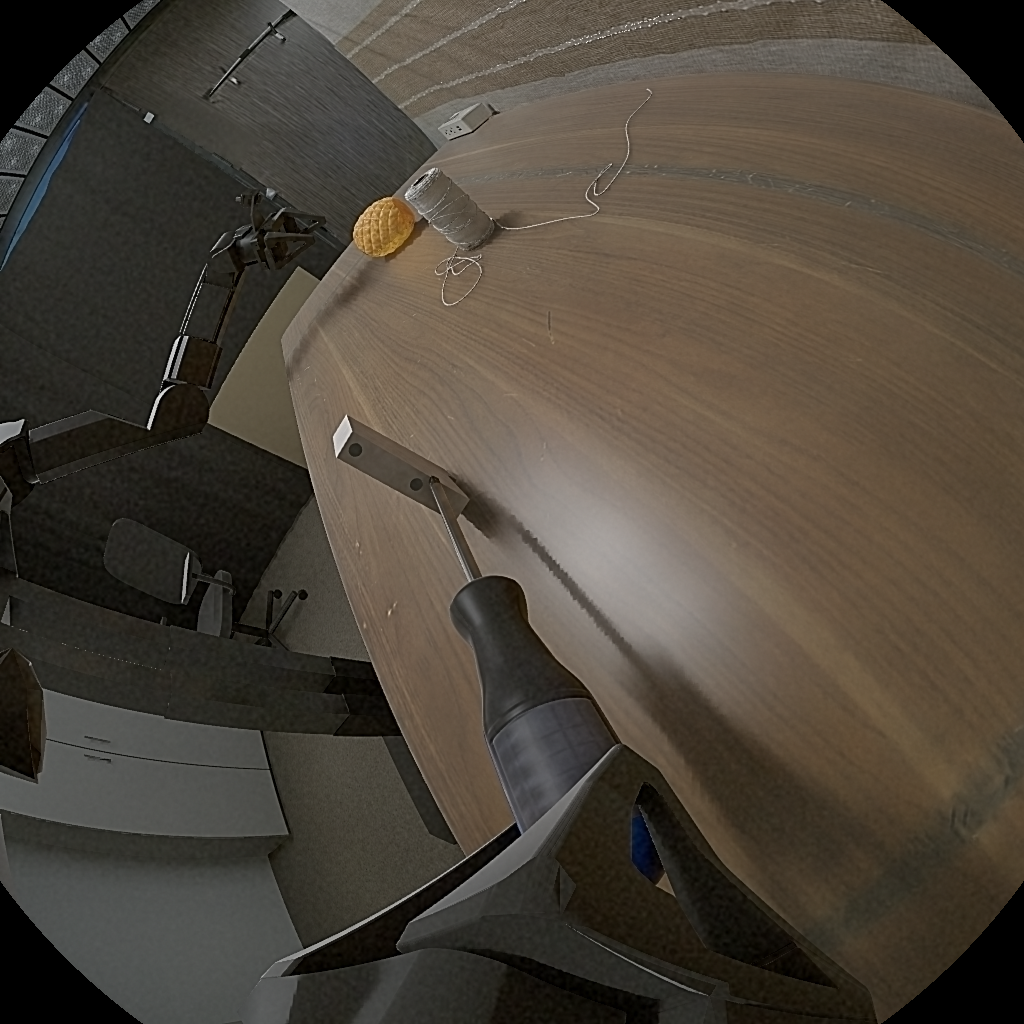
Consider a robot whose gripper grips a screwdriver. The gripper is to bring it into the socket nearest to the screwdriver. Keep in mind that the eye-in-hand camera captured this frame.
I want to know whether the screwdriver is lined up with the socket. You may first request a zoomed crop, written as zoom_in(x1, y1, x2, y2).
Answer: zoom_in(370, 430, 470, 530)
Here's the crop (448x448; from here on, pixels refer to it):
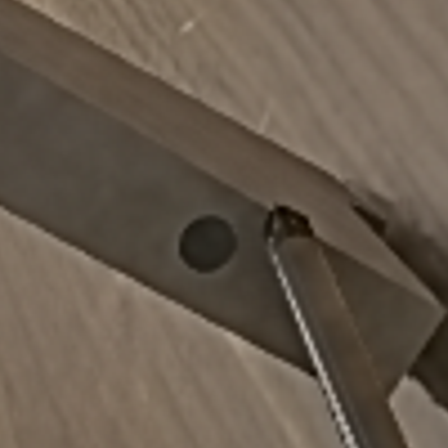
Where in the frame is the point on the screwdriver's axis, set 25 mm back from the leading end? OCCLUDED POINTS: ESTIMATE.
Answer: (314, 301)
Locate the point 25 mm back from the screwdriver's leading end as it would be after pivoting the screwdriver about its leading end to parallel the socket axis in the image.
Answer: (331, 274)
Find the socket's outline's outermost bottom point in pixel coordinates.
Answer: (209, 272)
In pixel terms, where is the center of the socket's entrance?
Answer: (207, 244)
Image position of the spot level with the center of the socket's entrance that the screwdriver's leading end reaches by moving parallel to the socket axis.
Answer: (276, 207)
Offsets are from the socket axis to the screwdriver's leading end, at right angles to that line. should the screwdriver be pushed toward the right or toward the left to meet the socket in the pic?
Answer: toward the left
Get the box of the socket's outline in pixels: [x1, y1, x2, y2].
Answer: [179, 216, 236, 272]
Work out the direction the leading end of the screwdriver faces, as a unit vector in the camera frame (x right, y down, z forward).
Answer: [-0.33, -0.50, 0.80]
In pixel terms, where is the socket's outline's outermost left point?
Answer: (178, 248)
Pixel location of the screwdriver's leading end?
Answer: (277, 208)
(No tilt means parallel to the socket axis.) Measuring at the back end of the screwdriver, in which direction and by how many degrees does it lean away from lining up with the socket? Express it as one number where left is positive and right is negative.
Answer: +5°
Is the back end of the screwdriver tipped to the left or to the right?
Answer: left
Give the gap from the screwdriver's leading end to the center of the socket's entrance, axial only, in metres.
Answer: 0.0004
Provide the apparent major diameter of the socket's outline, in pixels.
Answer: 59
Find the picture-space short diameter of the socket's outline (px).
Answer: 53
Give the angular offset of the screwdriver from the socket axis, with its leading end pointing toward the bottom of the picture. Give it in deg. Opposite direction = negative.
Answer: -7
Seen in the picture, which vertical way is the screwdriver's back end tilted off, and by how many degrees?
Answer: Down, 7°
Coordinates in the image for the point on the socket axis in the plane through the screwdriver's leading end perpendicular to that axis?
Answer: (208, 245)
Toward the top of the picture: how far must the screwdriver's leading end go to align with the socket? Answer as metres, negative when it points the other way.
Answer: -0.0034
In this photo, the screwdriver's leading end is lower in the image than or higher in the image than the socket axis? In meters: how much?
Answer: 0.0034 m higher
